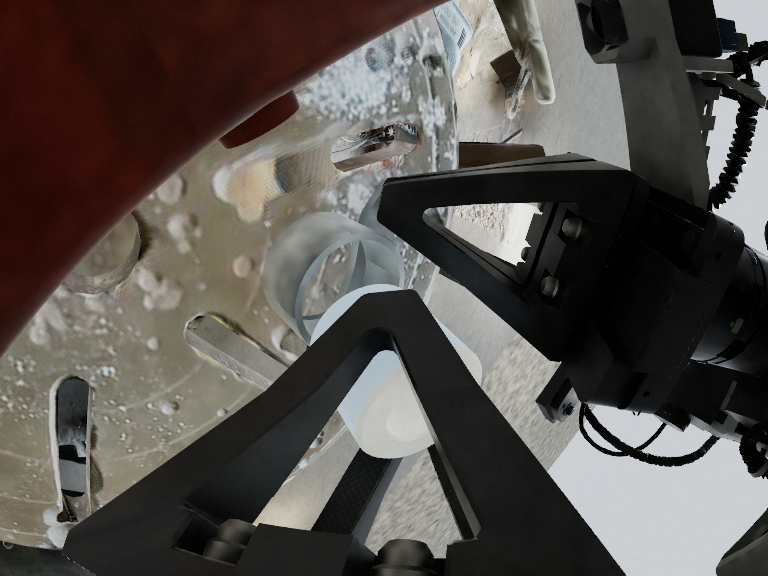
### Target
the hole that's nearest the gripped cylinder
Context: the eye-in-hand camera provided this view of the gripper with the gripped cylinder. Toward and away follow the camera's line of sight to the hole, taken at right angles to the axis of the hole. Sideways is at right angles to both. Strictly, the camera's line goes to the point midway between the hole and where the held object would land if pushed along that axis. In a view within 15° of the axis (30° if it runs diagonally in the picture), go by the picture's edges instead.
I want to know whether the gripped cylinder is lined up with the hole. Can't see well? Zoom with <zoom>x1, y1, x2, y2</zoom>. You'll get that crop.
<zoom>210, 180, 440, 410</zoom>
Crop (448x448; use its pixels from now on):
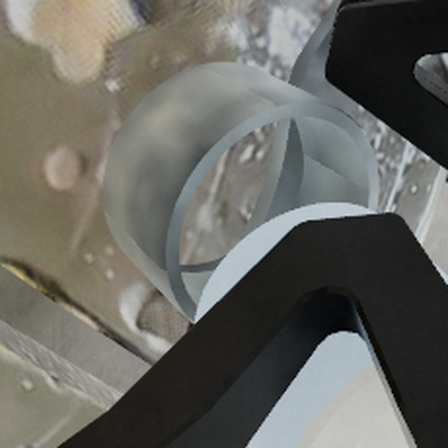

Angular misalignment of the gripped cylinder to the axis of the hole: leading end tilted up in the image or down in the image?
up

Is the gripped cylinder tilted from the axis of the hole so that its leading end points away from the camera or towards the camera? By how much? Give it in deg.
6° away

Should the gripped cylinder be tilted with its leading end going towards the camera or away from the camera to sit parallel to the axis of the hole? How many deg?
6° towards
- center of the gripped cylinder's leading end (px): (302, 302)
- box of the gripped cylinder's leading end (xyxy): [190, 198, 402, 394]
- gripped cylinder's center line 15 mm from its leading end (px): (351, 364)
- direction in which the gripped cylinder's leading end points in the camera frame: [-0.47, -0.46, 0.76]

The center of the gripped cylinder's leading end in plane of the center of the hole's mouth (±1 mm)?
no
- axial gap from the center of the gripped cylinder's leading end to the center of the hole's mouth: 9.6 mm
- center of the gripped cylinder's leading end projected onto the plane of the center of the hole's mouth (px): (266, 273)
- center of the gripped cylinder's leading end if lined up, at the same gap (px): (318, 253)
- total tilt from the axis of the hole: 10°
